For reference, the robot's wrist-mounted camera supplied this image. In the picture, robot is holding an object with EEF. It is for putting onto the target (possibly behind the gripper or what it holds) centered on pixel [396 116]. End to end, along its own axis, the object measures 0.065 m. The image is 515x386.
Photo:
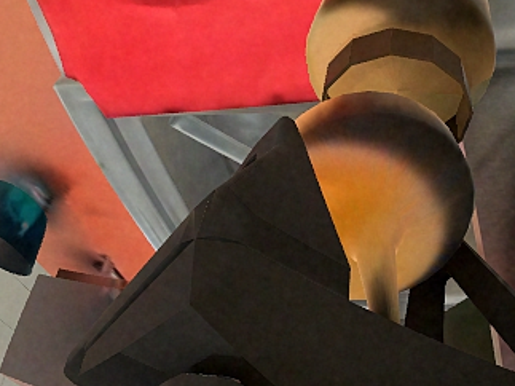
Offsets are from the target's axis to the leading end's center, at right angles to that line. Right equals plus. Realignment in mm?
8.9 mm
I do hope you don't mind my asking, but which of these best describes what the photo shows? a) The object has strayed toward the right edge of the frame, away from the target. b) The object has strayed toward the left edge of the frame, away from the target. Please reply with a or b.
b
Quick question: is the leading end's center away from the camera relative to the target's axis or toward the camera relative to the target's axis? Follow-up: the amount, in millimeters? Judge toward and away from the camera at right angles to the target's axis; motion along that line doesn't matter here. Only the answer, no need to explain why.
toward, 2.8 mm
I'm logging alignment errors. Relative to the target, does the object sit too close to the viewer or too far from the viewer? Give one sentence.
It sits too close to the viewer.
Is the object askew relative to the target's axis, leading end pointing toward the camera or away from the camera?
away
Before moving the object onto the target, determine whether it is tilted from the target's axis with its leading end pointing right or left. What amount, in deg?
left, 11 degrees
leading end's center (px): (365, 188)
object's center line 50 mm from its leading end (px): (399, 307)
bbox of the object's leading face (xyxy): [264, 91, 462, 266]
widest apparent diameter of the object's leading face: 200 px
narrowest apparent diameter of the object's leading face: 172 px
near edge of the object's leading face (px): (360, 91)
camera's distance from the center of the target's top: 17.2 cm
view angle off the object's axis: 33 degrees
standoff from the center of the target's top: 36.1 mm
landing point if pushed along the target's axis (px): (371, 109)
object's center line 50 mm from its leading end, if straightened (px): (354, 346)
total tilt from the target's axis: 22 degrees
